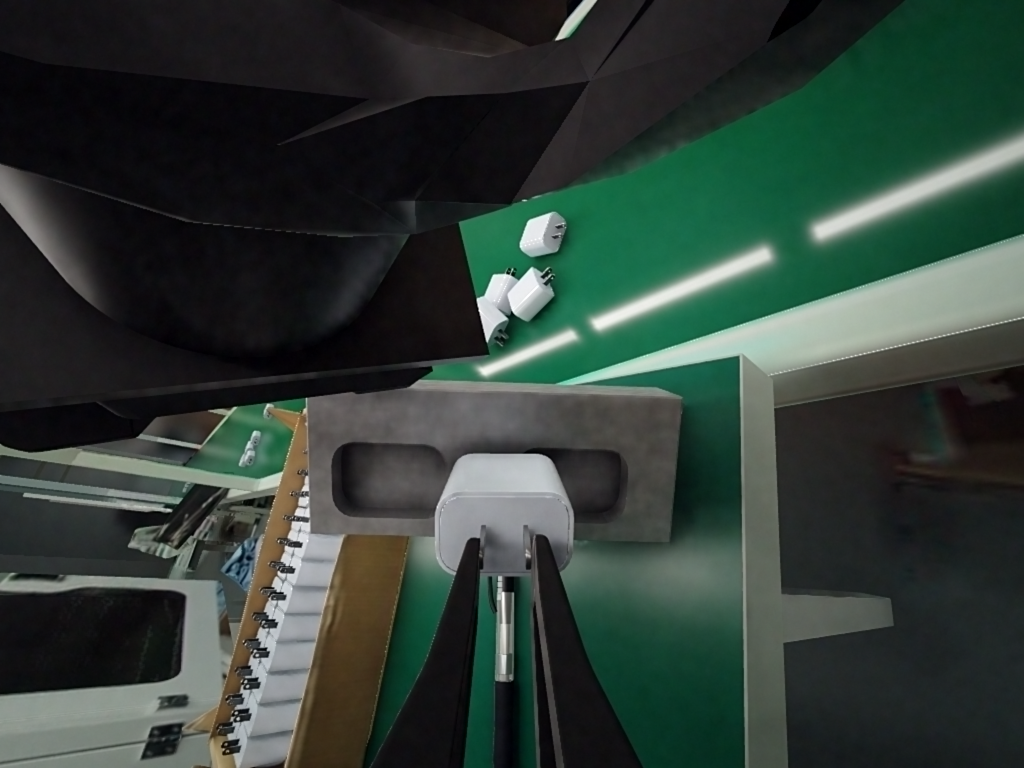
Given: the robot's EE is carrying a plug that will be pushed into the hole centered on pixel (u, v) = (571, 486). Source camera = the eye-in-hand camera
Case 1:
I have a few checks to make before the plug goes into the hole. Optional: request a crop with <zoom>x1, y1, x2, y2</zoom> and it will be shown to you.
<zoom>230, 320, 610, 700</zoom>
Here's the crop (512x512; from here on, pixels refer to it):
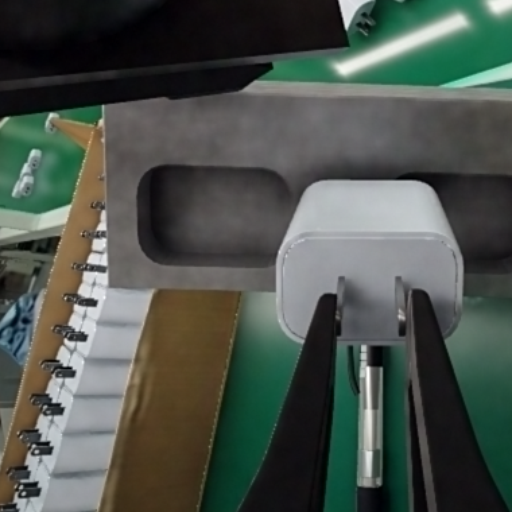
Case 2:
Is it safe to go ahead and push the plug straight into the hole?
No. Move the plug 27 mm to the right and 8 mm away from the viewer. Then push it straight in.
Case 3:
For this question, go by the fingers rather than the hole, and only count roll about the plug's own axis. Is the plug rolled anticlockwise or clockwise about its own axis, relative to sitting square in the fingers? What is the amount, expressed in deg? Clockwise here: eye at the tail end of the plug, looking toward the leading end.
anticlockwise, 2 degrees
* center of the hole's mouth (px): (459, 223)
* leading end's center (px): (369, 223)
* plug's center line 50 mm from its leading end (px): (369, 305)
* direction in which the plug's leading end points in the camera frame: [-0.02, -0.10, 1.00]
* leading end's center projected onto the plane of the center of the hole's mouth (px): (369, 216)
